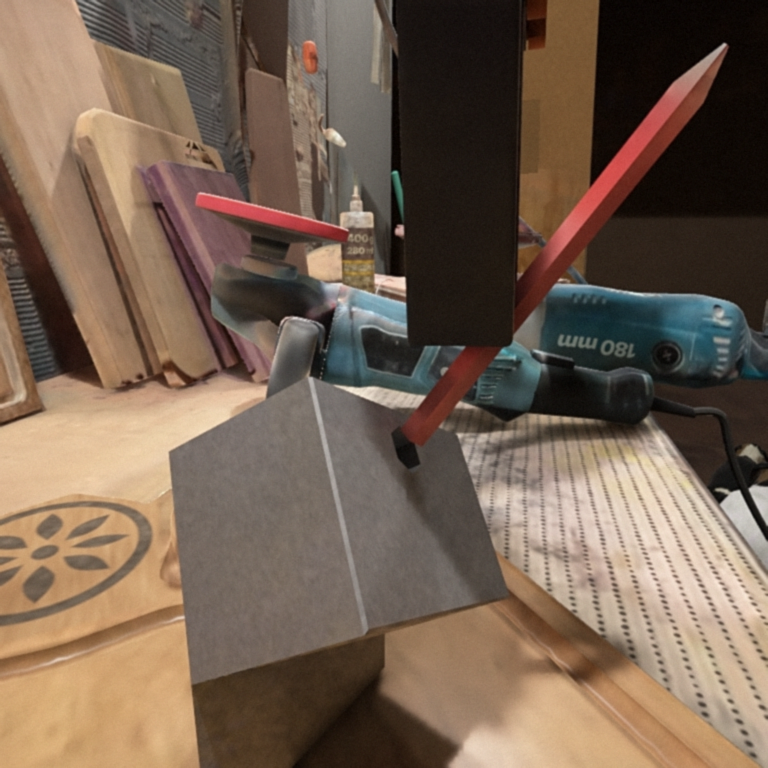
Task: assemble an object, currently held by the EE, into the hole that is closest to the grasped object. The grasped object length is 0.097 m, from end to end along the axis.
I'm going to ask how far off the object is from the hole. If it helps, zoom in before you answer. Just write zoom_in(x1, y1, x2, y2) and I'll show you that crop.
zoom_in(350, 320, 540, 510)
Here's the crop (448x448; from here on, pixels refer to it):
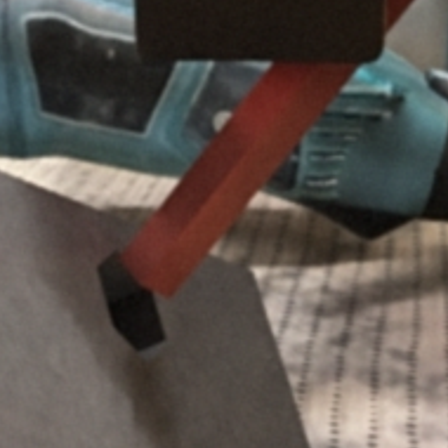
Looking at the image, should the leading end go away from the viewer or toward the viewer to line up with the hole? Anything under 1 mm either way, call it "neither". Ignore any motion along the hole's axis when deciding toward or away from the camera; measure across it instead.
toward
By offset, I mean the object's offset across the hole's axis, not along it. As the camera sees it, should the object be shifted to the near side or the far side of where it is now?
the near side
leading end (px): [148, 273]
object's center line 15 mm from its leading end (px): [238, 161]
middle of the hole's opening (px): [132, 304]
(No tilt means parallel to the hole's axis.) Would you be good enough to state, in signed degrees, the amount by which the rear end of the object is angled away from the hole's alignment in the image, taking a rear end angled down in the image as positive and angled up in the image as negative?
-25°
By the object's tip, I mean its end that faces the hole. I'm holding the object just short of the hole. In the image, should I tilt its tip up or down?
Up
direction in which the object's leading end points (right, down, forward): [-0.57, 0.76, 0.33]
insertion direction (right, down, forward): [-0.82, 0.41, 0.39]
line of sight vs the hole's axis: 66 deg
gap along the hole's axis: 2.1 mm
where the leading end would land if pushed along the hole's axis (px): [131, 280]
